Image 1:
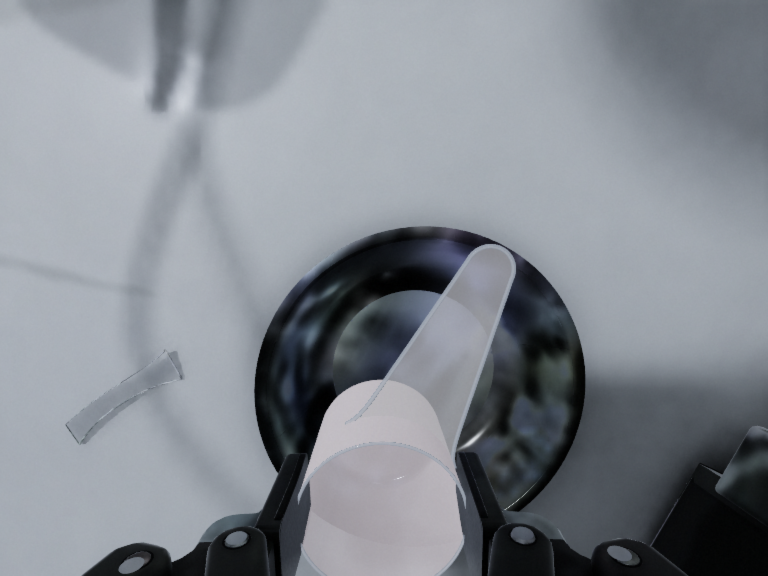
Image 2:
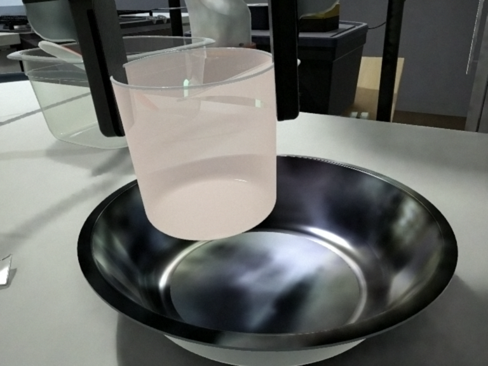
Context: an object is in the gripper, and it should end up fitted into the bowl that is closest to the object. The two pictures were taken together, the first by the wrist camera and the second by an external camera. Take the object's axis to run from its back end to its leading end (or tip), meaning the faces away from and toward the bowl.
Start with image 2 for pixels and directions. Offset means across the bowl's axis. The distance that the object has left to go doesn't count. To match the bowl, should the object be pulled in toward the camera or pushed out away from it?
Pushed out

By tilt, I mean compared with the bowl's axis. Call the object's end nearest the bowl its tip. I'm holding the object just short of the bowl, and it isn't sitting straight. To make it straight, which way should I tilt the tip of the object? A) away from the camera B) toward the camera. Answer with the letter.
B

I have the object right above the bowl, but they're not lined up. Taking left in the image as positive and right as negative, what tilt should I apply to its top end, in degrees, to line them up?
-3°

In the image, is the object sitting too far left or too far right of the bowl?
Left

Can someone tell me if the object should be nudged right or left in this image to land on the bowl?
It should be nudged right.

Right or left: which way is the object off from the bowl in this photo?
It's off to the left.
